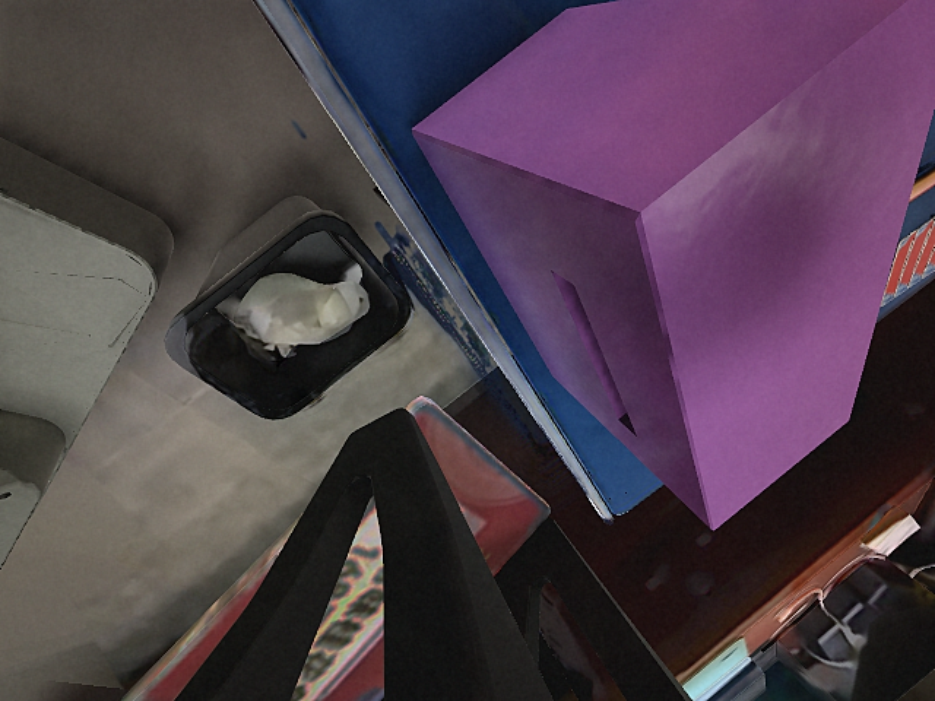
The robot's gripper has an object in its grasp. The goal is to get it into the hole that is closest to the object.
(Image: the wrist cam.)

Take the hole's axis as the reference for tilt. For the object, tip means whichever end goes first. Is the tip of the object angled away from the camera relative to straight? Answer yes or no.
yes
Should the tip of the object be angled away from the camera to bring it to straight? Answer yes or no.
no
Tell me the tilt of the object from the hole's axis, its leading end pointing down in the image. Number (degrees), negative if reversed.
-8
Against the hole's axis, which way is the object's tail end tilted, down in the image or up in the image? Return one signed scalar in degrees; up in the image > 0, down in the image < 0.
-8
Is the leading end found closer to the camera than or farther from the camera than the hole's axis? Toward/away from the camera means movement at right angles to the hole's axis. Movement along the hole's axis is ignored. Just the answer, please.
closer
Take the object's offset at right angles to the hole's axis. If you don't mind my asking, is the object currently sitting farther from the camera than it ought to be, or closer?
closer
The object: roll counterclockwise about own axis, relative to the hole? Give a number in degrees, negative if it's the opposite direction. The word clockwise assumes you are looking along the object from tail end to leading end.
6
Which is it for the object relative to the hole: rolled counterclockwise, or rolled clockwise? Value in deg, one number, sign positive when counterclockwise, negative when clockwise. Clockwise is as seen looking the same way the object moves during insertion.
6
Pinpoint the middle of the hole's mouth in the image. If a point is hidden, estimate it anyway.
(601, 367)
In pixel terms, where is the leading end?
(498, 459)
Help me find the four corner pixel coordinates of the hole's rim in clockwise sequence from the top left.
(550, 269), (574, 285), (637, 437), (618, 419)
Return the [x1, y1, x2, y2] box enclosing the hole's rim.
[550, 269, 637, 437]
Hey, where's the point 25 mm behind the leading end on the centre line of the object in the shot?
(426, 536)
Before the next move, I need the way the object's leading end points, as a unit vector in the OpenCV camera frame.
[0.70, -0.71, 0.08]
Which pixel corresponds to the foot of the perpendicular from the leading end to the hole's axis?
(494, 453)
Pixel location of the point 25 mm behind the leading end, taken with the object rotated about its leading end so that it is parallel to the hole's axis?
(417, 524)
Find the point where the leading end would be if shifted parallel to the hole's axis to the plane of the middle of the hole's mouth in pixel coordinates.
(608, 371)
